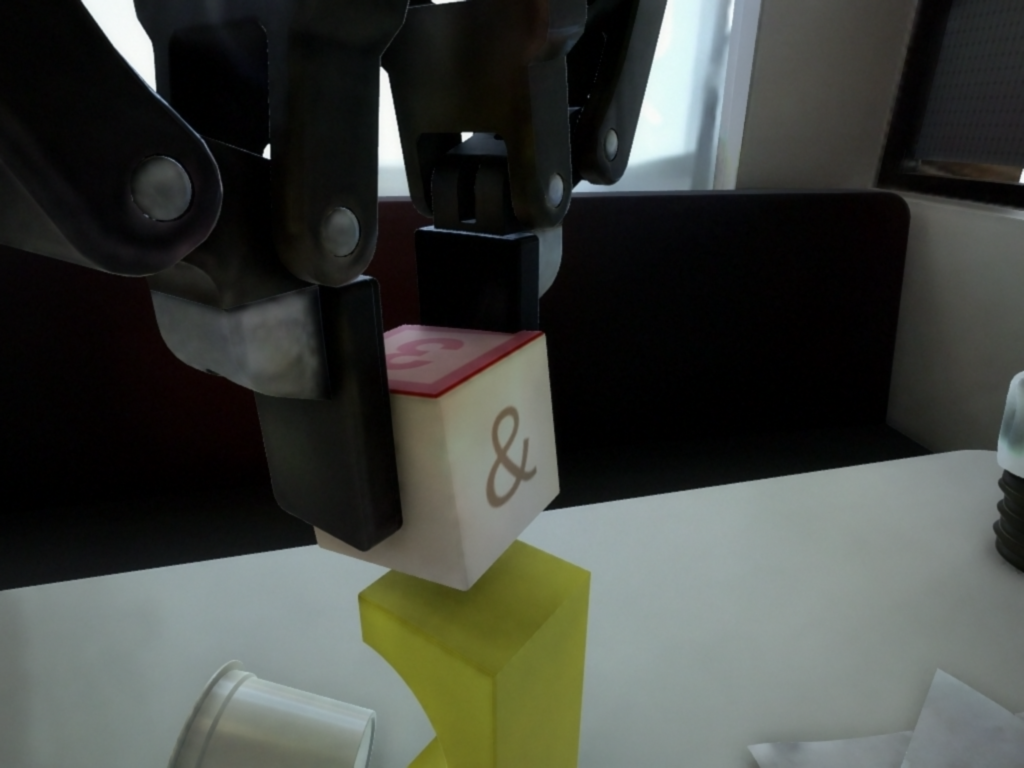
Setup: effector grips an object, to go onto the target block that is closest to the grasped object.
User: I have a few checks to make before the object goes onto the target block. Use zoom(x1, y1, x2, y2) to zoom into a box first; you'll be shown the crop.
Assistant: zoom(160, 198, 730, 768)
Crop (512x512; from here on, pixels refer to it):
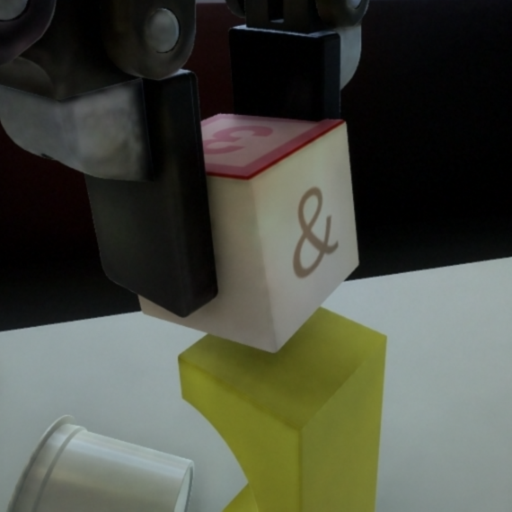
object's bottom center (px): [255, 289]
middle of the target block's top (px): [285, 345]
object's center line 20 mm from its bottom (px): [239, 192]
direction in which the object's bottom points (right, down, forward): [0.11, 0.94, 0.33]
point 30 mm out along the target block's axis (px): [282, 203]
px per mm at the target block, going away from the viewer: 3.6
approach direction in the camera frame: [-0.01, 0.92, 0.39]
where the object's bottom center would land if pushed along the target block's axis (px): [256, 328]
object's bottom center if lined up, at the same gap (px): [284, 305]
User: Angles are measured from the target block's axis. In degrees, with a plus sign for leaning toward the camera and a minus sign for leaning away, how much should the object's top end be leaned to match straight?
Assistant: +4°
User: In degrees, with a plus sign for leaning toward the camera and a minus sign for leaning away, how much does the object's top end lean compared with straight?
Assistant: -4°
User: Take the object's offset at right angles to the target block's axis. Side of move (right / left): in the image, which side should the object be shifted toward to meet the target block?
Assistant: Right
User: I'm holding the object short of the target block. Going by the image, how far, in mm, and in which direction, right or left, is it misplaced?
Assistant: 5 mm, left
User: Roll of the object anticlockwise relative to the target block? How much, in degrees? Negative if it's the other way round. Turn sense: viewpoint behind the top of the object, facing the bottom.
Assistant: +5
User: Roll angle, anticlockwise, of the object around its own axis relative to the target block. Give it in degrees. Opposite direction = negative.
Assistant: +5
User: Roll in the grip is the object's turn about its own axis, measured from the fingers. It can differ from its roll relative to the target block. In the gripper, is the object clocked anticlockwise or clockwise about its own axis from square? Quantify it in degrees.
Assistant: anticlockwise, 6°
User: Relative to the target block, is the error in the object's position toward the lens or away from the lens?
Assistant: Away from the lens
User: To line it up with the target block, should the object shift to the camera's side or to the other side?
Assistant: the camera's side
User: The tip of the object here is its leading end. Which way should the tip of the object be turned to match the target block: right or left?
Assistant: Left
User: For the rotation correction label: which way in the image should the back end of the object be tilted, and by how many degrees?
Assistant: Right, 6°
